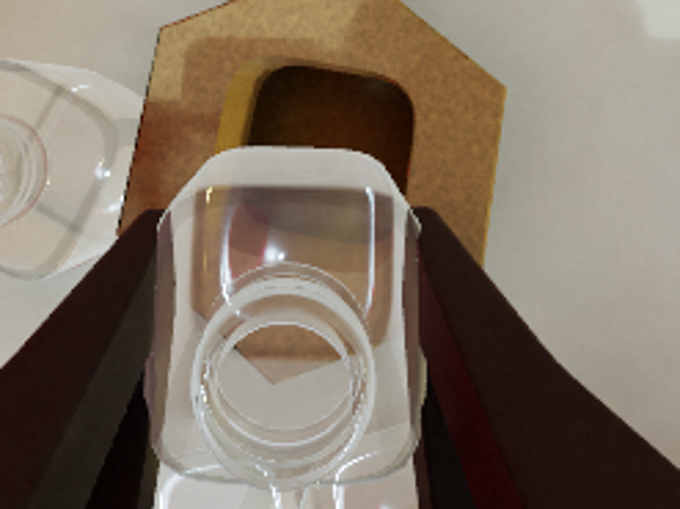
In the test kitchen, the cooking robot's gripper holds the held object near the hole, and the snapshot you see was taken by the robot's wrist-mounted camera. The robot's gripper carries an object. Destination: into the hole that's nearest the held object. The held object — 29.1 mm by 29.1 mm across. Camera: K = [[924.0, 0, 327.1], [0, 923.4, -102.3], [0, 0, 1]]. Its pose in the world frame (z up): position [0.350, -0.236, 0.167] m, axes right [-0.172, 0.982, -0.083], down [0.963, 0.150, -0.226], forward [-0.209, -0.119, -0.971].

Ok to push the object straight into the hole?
No. Swing the object's rear end 6° to the left and 4° toward the top of the picture, pivoting on its leading end. Turn it 8° clockwise, as seen from its rear end. Shift the object 2.1 mm to the right and 11.9 mm toward the top of the picture. Then guide it straight in.
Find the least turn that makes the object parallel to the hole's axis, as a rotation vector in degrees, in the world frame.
[7, -3, 0]
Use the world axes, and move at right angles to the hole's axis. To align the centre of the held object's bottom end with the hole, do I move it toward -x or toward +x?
-x
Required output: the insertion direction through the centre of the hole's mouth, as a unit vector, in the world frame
[0.00, 0.00, -1.00]
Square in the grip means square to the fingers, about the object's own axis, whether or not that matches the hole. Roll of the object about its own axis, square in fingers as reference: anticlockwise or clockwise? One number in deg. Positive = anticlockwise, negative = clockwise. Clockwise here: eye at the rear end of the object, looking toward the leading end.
-1
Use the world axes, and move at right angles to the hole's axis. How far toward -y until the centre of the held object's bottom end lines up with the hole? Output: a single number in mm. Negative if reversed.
0.0
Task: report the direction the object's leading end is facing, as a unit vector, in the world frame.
[-0.05, -0.11, -0.99]
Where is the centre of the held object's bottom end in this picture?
(293, 247)
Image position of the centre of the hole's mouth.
(310, 161)
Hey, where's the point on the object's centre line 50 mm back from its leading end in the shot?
(284, 362)
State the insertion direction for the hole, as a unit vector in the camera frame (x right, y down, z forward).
[0.08, 0.23, 0.97]
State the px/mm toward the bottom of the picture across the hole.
6.8
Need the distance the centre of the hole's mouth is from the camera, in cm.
14.7 cm
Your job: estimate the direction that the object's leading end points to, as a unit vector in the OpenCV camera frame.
[-0.02, 0.16, 0.99]
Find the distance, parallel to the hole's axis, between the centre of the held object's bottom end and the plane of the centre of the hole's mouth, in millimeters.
Can't tell exactly when looking along the axis: about 0 to 12 mm. A side view would settle it.
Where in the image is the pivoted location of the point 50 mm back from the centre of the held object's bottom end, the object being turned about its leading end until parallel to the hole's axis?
(228, 323)
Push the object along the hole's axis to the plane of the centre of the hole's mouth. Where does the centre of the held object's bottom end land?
(296, 243)
